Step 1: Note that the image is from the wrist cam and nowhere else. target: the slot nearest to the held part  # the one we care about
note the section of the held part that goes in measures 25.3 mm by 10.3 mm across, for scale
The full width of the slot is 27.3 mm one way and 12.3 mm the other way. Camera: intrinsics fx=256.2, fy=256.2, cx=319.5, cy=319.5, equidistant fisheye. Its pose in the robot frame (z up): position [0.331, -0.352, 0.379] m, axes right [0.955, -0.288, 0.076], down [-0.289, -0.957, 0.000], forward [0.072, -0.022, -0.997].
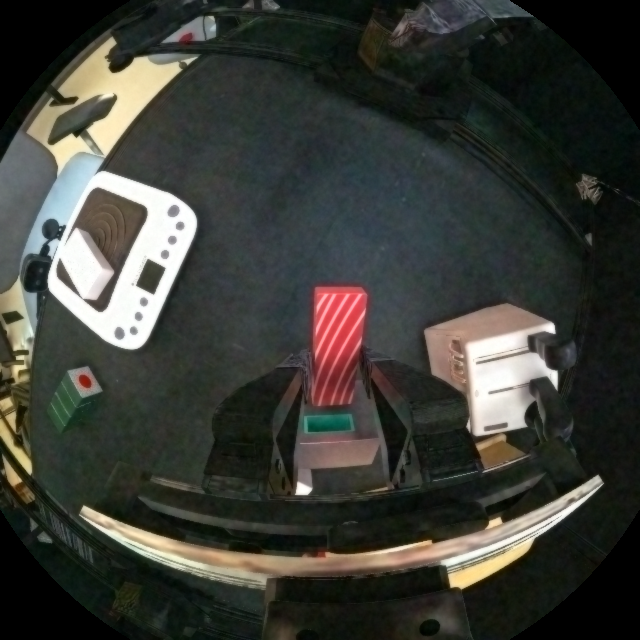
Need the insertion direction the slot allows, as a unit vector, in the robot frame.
[-0.24, -0.82, -0.51]
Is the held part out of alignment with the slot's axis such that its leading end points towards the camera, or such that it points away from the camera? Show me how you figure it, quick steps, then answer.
If it were straight, the held part would be seen about 42° from end-on
It's seen about 45° from end-on
Its tail end leans 45 - 42 = 3° away from the camera, so its leading end points towards the camera
Answer: towards
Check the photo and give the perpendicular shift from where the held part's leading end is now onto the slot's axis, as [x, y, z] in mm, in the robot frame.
[-4.1, -5.7, 11.0]
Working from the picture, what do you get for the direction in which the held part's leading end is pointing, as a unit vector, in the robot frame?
[-0.26, -0.85, -0.46]
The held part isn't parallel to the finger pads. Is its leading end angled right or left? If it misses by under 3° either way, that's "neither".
left
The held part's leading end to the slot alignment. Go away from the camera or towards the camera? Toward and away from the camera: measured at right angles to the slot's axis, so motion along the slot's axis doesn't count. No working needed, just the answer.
towards
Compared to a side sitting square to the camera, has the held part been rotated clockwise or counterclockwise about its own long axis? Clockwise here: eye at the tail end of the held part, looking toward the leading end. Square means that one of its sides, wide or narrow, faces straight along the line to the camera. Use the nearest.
counterclockwise
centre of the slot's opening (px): (328, 423)
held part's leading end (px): (331, 399)
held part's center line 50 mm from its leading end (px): (337, 333)
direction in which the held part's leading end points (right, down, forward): [-0.04, 0.89, 0.46]
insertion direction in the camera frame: [-0.03, 0.86, 0.51]
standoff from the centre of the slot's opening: 8.7 mm
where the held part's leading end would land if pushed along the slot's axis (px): (330, 408)
